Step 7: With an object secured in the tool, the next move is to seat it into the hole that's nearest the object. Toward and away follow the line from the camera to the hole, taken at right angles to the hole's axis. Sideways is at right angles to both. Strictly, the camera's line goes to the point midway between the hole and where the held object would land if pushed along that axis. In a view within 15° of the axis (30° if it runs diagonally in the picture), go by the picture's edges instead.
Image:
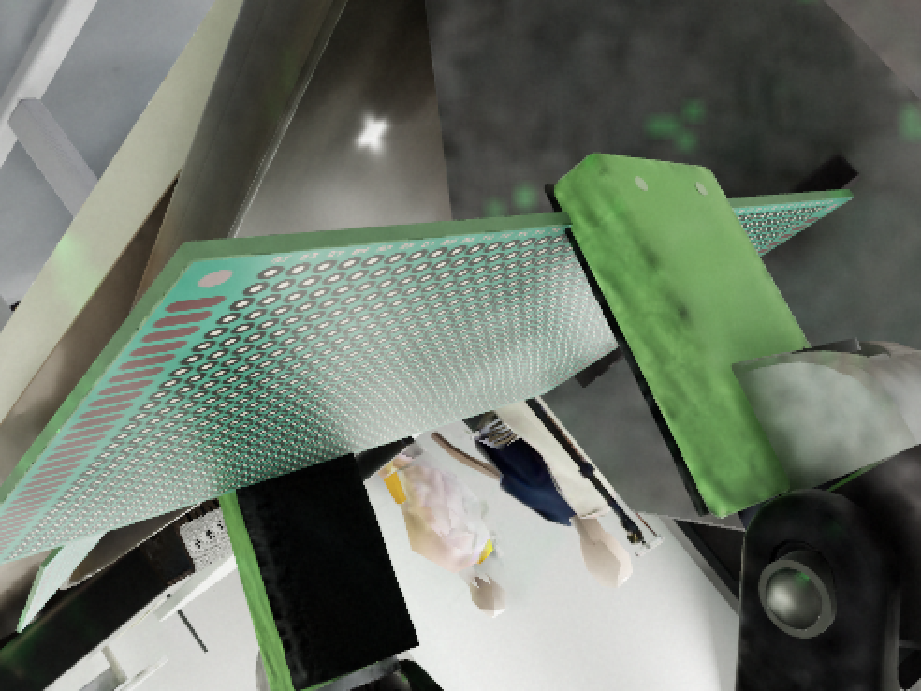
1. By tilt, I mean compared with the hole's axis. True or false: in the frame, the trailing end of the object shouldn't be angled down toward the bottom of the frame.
False

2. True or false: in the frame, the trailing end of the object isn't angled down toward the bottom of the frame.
True

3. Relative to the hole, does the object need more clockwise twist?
No.

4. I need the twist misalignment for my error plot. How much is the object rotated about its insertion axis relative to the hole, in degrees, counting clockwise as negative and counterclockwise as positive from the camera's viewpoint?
-3°

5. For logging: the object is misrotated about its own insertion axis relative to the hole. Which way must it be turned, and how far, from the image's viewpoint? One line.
counterclockwise 3 degrees
